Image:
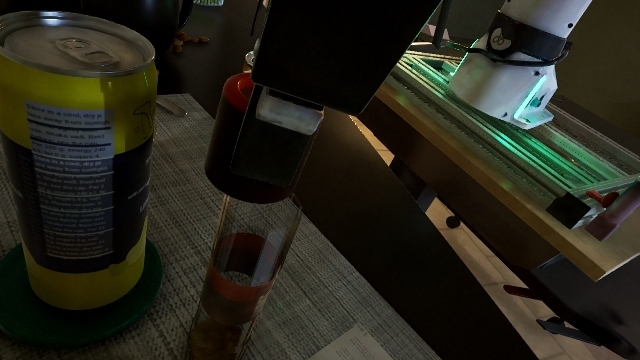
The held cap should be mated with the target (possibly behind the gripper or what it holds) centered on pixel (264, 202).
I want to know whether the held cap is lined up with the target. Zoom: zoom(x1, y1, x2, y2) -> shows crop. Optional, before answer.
zoom(120, 80, 330, 290)
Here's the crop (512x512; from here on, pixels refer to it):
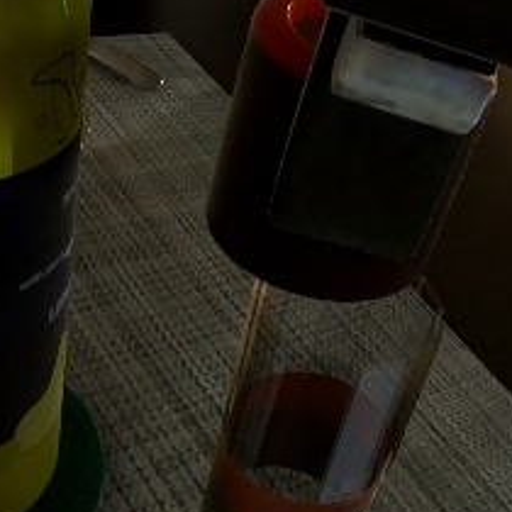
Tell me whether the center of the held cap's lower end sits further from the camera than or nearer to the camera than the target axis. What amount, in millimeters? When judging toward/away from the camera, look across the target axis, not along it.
Further, 10.1 mm
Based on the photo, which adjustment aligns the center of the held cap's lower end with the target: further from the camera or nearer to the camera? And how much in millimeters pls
Nearer, 10.1 mm
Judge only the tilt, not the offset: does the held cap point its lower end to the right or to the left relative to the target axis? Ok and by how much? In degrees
Left, 1 deg
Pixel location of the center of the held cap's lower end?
[320, 227]
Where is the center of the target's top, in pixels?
[351, 299]
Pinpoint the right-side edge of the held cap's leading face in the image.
[427, 259]
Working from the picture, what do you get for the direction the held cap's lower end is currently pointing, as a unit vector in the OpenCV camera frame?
[-0.33, 0.76, 0.56]
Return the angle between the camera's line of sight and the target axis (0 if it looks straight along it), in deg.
50 deg
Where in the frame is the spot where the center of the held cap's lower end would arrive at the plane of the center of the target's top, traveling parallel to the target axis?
[314, 250]
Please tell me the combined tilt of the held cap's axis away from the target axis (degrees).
1 deg
